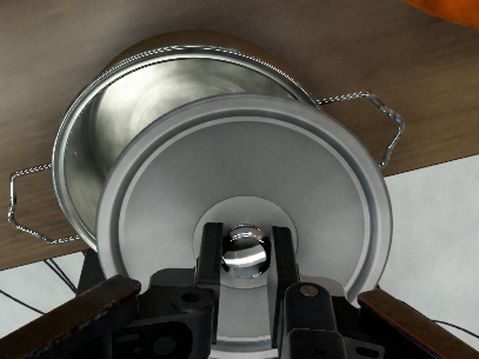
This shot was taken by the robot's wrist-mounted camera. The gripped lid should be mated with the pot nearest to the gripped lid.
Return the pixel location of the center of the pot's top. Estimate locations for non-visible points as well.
(197, 185)

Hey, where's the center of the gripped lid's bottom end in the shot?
(246, 230)

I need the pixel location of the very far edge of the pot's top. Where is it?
(203, 289)

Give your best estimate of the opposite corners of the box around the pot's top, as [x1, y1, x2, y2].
[51, 44, 339, 288]

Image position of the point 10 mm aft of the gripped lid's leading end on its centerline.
(248, 244)

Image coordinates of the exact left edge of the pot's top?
(52, 188)

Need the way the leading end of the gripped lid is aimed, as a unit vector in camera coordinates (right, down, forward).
[-0.03, -0.42, 0.91]

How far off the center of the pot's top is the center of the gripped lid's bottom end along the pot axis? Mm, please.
16 mm

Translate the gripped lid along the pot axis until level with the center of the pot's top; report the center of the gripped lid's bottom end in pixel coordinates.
(244, 202)

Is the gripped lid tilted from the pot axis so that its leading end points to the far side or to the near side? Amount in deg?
Far side, 13°

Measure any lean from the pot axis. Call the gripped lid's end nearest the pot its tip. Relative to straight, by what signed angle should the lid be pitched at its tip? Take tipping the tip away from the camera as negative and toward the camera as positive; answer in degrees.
+13°

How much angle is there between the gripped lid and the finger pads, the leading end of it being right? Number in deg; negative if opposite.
-2

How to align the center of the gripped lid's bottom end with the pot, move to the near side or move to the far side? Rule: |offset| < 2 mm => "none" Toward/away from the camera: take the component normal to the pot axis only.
Near side

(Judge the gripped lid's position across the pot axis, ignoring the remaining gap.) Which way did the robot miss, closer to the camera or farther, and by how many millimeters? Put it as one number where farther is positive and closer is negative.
+8 mm

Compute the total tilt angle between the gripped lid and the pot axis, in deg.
13°
